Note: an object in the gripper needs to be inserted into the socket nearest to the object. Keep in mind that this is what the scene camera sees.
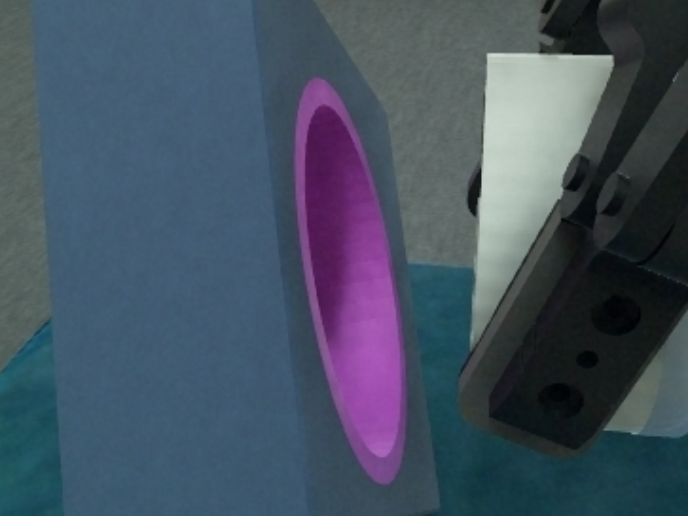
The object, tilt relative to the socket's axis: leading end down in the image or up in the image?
Up
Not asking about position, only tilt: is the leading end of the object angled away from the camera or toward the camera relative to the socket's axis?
Toward
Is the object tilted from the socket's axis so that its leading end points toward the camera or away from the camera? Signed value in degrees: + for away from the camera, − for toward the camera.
-6
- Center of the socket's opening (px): (359, 279)
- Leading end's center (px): (476, 238)
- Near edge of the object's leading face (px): (478, 241)
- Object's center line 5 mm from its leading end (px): (505, 239)
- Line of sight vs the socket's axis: 78 degrees
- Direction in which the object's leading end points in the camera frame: [-0.99, -0.05, 0.13]
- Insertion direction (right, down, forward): [-0.96, 0.16, 0.24]
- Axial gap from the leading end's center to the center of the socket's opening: 22.9 mm
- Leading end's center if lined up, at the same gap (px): (481, 258)
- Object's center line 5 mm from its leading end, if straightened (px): (504, 233)
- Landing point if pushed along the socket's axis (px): (353, 260)
